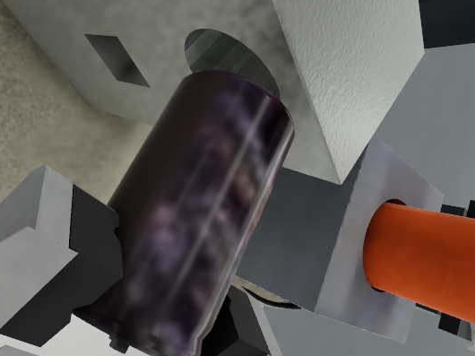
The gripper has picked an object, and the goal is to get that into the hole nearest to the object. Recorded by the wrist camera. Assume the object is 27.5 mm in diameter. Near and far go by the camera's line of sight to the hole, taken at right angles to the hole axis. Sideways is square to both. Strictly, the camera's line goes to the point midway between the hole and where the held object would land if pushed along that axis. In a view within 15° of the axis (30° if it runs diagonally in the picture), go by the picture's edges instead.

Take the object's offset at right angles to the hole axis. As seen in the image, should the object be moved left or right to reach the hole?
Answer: Left
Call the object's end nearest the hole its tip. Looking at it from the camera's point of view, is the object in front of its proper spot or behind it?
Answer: front
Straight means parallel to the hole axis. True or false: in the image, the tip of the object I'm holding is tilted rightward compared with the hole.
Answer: False
